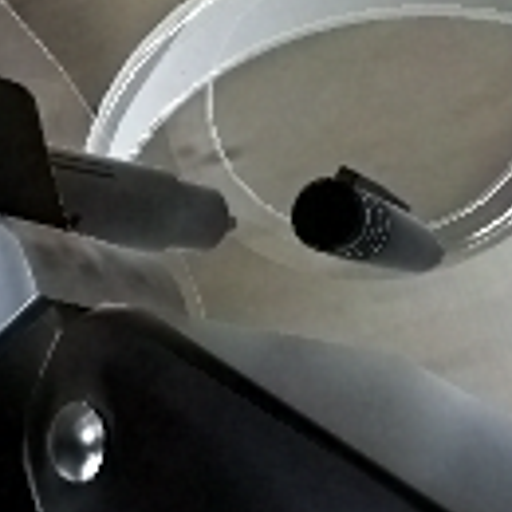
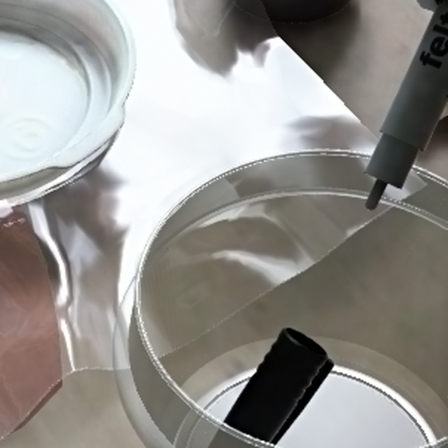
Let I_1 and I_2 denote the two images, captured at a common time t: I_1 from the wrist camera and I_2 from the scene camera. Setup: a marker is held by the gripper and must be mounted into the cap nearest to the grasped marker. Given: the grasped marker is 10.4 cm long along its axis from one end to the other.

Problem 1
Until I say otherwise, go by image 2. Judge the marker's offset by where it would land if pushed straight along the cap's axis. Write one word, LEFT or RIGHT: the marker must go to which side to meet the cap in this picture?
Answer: RIGHT

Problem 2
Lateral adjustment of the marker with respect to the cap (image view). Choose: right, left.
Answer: Right

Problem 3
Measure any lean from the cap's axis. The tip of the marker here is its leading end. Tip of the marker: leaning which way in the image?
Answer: Right

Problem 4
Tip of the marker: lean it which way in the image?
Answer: Left

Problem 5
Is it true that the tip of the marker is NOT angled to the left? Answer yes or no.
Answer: yes

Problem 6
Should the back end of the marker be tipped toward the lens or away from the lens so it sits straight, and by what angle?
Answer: Toward the lens, 7°

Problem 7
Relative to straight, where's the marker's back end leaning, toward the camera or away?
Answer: It's leaning away from the camera.

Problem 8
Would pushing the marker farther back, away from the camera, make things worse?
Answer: No

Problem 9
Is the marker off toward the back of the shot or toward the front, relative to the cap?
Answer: Toward the front

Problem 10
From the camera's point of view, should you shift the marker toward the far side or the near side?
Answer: The far side
